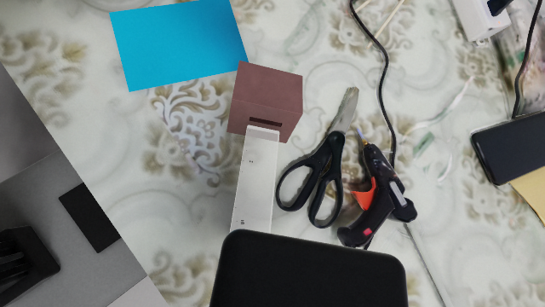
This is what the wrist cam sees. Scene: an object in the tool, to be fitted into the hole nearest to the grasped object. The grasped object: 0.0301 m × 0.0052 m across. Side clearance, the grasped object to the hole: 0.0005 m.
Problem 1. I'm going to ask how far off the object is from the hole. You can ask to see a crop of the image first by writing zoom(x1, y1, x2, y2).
zoom(200, 70, 380, 250)
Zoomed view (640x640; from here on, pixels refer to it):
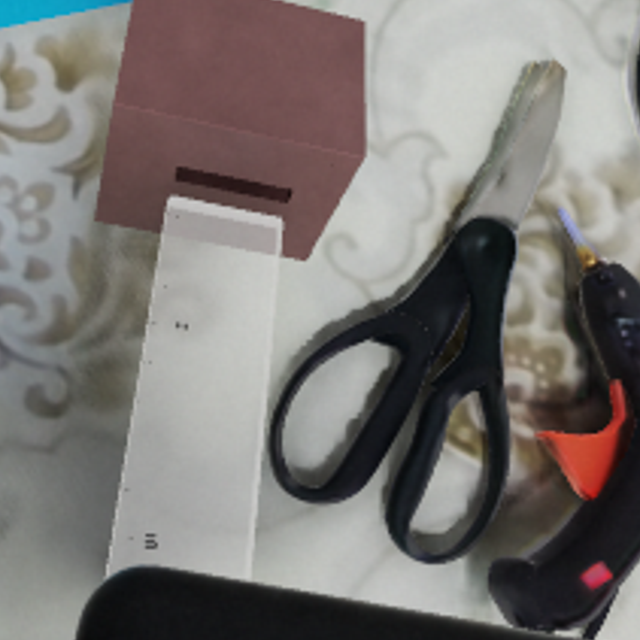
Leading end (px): (225, 211)
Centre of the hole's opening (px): (233, 185)
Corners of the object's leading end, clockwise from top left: (169, 194), (284, 217), (279, 227), (166, 205)
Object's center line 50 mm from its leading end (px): (202, 391)
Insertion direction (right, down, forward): [0.06, -0.86, 0.51]
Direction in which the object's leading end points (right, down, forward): [0.09, -0.88, 0.46]
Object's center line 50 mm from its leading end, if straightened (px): (208, 386)
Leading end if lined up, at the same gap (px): (231, 210)
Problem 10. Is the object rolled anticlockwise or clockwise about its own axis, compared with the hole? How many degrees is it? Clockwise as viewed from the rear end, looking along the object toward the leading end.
Anticlockwise, 1°
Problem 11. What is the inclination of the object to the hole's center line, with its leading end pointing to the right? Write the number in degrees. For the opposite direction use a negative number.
1
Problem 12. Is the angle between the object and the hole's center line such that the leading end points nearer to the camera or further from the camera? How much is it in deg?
Nearer, 3°
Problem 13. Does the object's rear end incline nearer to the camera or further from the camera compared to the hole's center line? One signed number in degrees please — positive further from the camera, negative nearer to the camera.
3
